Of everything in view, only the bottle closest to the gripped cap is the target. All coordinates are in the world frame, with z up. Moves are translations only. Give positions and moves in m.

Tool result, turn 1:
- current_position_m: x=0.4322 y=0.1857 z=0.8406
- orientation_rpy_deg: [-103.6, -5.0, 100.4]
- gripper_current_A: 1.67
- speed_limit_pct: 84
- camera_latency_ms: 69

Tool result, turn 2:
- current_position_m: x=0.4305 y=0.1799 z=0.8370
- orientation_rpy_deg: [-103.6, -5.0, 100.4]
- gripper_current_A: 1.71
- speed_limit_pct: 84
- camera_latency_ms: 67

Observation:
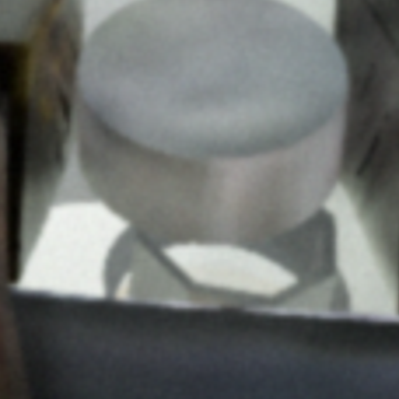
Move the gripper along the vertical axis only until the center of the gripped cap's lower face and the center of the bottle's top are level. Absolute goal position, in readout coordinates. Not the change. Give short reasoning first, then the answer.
Now at x=0.4305 y=0.1799 z=0.8370
Move by x=0.0000 y=0.0000 z=-0.0079
x: 0.4305 + 0.0000 = 0.4305
y: 0.1799 + 0.0000 = 0.1799
z: 0.8370 - 0.0079 = 0.8291
Answer: x=0.4305 y=0.1799 z=0.8291
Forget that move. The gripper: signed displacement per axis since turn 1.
x=-0.0017 y=-0.0058 z=-0.0036
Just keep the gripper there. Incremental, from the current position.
x=0.0000 y=0.0000 z=0.0000
